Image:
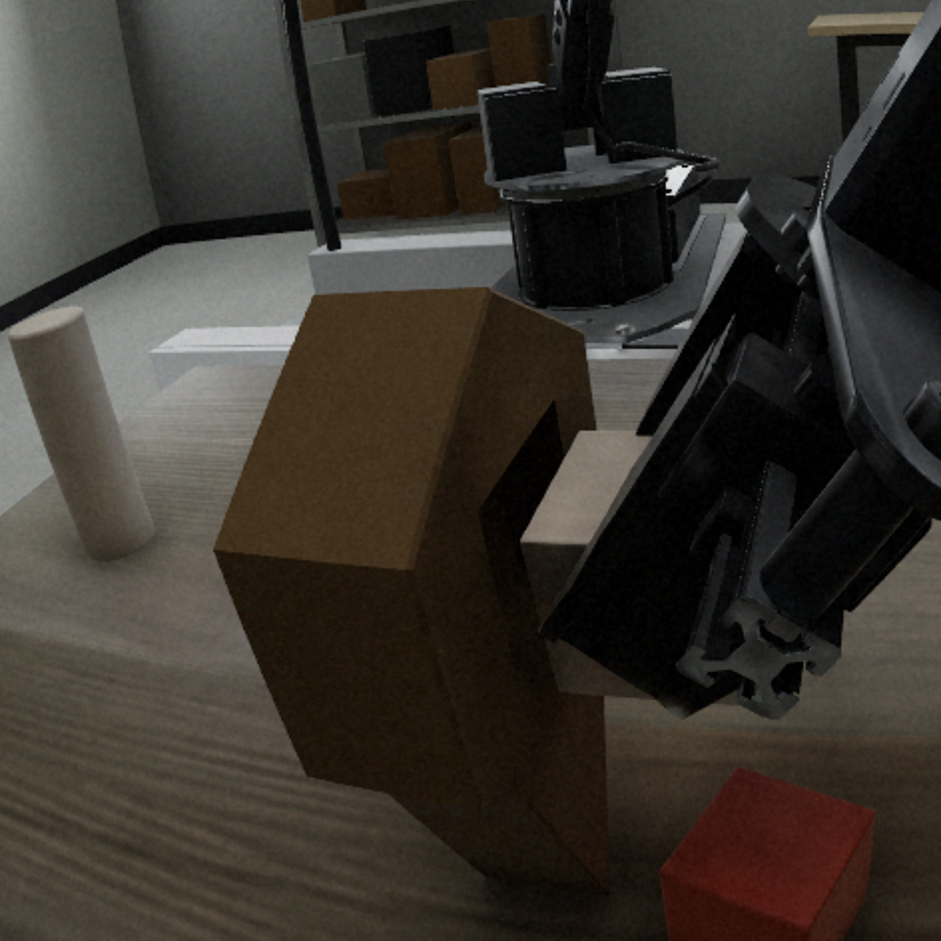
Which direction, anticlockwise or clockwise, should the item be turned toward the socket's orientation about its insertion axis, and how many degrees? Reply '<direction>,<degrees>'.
clockwise,3
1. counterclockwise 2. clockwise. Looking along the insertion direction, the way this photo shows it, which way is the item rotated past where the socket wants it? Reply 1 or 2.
1
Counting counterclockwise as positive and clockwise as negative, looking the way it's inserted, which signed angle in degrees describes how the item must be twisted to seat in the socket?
-3°
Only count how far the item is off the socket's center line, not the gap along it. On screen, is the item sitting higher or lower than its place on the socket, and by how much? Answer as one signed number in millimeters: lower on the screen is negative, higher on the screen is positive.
-2 mm
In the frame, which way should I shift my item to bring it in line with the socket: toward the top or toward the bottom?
top
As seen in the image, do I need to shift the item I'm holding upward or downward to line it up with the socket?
upward
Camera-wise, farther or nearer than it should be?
Farther
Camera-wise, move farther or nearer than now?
Nearer
